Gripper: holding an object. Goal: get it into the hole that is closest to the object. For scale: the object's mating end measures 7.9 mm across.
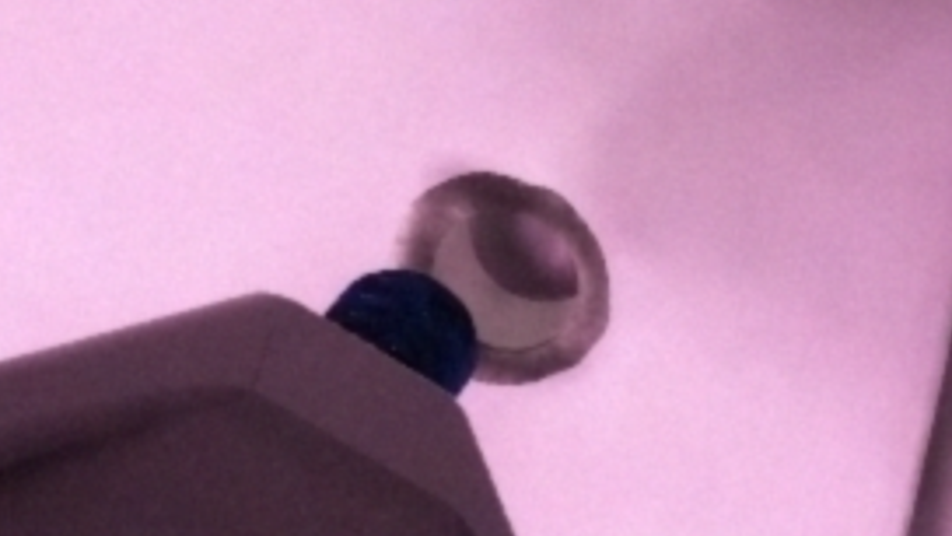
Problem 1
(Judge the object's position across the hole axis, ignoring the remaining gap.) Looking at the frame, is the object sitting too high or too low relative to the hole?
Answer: Too high

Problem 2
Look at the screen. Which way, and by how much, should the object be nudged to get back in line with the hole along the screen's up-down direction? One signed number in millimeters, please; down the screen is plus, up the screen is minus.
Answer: +3.4 mm

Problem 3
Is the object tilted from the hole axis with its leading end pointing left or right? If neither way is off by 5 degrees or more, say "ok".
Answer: ok

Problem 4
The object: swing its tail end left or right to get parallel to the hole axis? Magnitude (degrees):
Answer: right, 1 degree

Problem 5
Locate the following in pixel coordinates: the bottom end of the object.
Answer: x=404, y=338

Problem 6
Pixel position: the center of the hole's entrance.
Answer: x=504, y=282

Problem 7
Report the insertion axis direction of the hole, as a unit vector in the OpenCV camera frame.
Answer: [0.34, -0.34, 0.88]

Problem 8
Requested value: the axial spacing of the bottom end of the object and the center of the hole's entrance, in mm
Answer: 18.9 mm

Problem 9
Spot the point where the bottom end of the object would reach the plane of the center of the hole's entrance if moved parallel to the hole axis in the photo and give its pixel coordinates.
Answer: x=494, y=225
